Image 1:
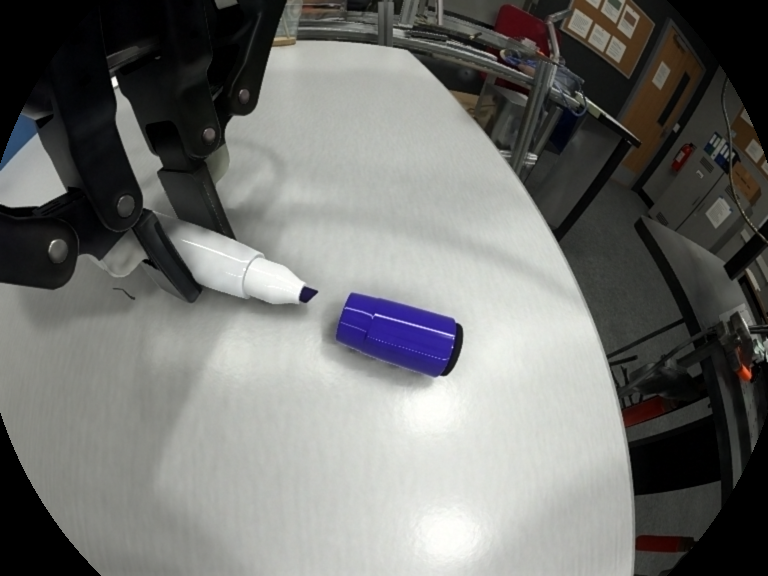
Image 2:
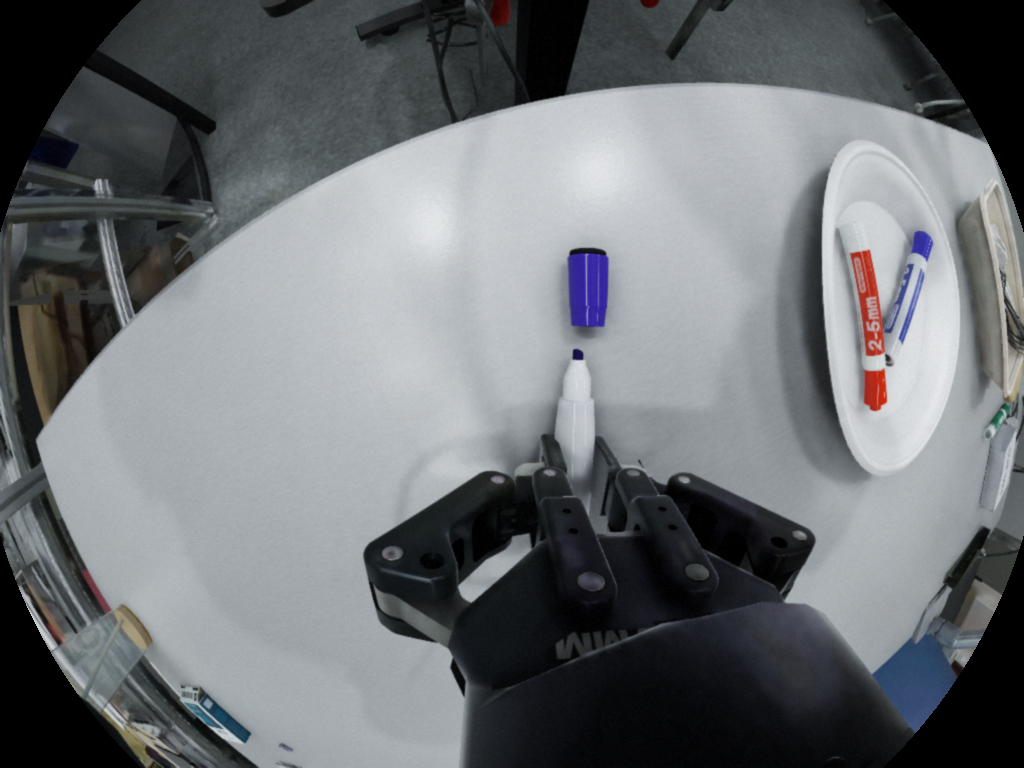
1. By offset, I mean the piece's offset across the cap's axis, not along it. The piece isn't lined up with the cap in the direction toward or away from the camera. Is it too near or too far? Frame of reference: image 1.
Too far
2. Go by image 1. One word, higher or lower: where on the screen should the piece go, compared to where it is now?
lower
